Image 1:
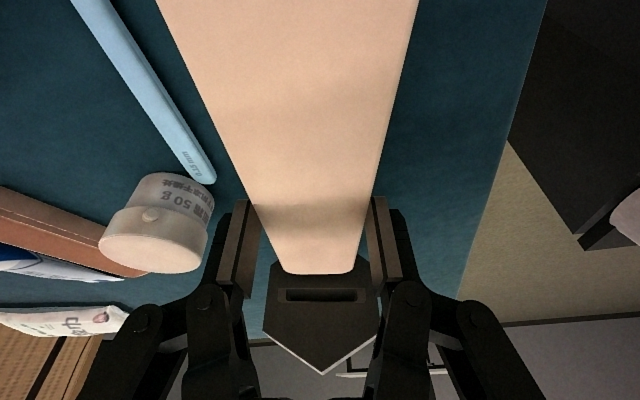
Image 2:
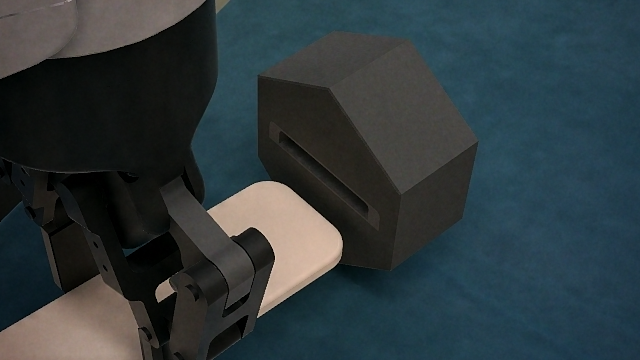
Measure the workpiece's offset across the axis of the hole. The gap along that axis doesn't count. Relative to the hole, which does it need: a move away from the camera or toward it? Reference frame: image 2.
toward

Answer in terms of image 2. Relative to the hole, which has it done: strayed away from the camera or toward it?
away

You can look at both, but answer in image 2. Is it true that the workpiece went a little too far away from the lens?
Yes

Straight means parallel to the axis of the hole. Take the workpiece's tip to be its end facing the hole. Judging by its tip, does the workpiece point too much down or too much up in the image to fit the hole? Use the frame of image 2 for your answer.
down

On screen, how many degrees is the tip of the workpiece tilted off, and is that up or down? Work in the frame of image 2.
2°, down

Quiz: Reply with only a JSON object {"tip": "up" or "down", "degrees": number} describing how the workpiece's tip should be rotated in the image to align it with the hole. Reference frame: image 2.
{"tip": "up", "degrees": 2}

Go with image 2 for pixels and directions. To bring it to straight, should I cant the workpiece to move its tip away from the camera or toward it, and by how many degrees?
Tip toward the camera, 3°

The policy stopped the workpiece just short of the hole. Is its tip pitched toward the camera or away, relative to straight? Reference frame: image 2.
Its tip is pitched away from the camera.

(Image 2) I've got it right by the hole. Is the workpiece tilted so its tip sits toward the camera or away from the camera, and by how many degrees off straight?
Tip away from the camera, 3°

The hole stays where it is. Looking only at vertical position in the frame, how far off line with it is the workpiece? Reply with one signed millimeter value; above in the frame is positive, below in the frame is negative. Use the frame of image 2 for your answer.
-10.4 mm
